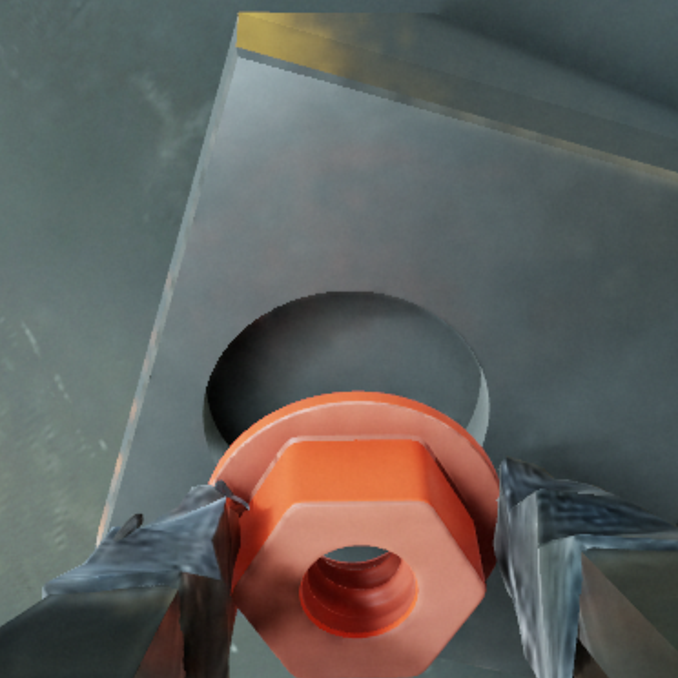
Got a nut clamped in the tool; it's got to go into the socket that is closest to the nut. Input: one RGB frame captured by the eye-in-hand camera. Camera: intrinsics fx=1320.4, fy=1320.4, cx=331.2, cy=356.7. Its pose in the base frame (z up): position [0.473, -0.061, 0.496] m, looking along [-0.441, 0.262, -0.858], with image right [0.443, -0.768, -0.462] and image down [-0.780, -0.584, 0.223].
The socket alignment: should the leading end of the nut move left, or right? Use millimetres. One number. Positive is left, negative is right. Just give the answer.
0

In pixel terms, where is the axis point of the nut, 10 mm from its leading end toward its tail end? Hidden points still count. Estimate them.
[357, 572]

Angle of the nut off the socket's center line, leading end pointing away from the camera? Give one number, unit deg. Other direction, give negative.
0.9

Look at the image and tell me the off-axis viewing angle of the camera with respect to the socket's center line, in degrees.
33.2°

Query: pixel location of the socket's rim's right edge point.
[489, 406]

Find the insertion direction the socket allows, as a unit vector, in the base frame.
[0.00, 0.55, -0.84]

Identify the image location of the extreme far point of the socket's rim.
[355, 531]

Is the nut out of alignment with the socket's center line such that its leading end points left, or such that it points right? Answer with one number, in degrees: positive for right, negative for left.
0.3

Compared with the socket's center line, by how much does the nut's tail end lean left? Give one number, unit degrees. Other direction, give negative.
0.3

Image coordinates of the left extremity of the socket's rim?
[203, 429]

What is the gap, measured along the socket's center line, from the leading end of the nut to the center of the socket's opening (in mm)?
24 mm

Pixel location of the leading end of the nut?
[353, 517]

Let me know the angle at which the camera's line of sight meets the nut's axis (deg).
36.5°

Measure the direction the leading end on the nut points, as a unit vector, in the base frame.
[-0.01, 0.54, -0.84]

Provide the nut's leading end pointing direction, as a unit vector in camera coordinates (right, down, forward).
[-0.03, -0.49, 0.87]

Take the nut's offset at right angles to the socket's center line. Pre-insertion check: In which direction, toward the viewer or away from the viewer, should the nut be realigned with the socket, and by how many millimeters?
Away from the viewer, 2 mm

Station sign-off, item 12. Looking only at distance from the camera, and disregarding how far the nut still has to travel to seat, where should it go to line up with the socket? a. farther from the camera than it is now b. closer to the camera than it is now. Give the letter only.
a

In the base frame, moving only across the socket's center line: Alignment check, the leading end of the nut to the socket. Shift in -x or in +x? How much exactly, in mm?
-x, 2 mm

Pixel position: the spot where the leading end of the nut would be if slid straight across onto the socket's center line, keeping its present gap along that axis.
[356, 533]

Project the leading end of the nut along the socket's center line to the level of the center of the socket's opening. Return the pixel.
[344, 402]

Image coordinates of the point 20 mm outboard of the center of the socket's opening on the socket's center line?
[354, 510]

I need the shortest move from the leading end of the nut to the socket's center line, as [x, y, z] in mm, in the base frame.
[-2.0, -1.1, -0.7]
